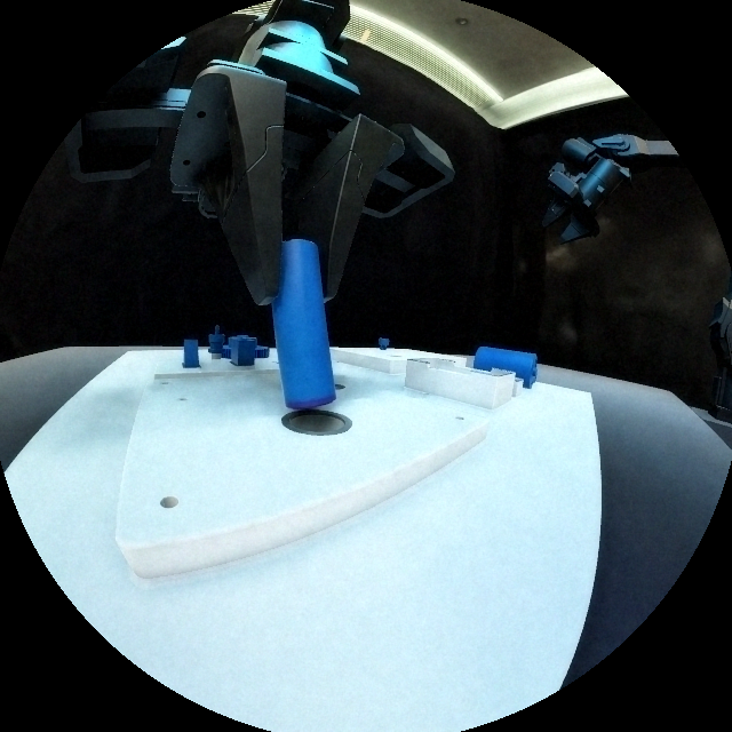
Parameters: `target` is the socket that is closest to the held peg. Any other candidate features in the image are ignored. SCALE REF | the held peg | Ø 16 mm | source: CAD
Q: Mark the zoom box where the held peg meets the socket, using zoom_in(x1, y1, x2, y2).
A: zoom_in(150, 170, 430, 450)
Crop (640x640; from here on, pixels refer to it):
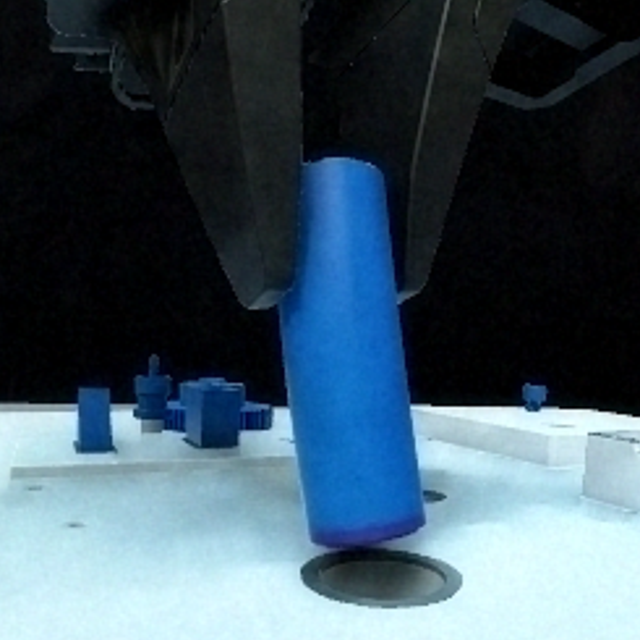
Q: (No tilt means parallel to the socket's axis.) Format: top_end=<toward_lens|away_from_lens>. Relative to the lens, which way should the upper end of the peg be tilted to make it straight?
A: top_end=toward_lens
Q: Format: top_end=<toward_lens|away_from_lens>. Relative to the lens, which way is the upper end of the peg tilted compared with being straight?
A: top_end=away_from_lens
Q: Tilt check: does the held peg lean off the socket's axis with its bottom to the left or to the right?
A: right
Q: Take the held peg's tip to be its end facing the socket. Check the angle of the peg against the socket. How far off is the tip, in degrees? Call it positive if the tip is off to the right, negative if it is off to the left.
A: +11.3°
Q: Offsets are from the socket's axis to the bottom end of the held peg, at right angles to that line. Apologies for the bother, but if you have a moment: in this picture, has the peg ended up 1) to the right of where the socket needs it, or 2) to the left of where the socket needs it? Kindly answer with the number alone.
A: 2
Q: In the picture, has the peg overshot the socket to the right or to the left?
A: It has overshot to the left.
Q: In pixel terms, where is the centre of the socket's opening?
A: (382, 574)
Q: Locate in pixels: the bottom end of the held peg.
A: (368, 534)
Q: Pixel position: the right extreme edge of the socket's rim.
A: (446, 577)
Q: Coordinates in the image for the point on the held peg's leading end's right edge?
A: (427, 525)
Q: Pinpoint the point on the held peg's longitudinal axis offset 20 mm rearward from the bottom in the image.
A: (347, 385)
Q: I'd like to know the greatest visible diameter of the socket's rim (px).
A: 128 px
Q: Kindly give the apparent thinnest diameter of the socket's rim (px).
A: 45 px
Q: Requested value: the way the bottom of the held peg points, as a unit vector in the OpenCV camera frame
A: [0.13, 0.99, 0.05]
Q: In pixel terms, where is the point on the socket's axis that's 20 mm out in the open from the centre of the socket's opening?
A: (389, 425)
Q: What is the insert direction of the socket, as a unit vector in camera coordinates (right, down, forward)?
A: [-0.08, 0.99, 0.14]
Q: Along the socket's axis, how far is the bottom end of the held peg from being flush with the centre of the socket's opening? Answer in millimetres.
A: 5.1 mm
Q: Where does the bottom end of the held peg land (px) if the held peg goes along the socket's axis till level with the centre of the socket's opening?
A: (367, 569)
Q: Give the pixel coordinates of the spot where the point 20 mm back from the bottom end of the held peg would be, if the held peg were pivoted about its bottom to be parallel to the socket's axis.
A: (376, 383)
